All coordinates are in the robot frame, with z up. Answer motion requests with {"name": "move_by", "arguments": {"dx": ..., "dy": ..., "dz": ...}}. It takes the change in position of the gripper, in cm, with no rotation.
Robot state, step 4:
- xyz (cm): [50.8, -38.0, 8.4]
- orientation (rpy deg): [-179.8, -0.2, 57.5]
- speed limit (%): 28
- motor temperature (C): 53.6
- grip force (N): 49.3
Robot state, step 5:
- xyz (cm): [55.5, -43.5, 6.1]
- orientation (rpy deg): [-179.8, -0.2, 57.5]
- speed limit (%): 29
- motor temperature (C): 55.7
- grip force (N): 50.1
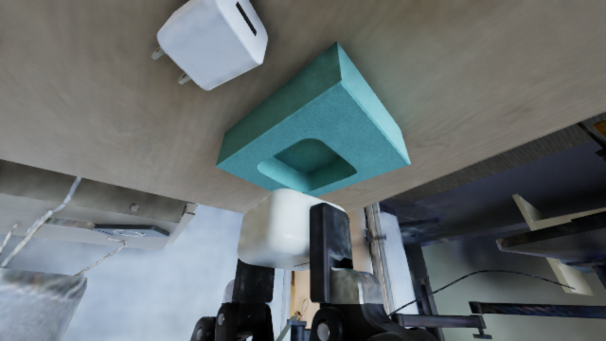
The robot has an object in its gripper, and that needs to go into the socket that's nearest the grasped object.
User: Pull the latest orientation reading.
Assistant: [-179.8, -0.2, 57.5]
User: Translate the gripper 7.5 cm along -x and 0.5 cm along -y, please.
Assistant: {"name": "move_by", "arguments": {"dx": -7.5, "dy": -0.5, "dz": 0.0}}
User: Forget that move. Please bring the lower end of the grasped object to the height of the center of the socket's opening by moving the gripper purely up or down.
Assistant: {"name": "move_by", "arguments": {"dx": 0.0, "dy": 0.0, "dz": -2.7}}
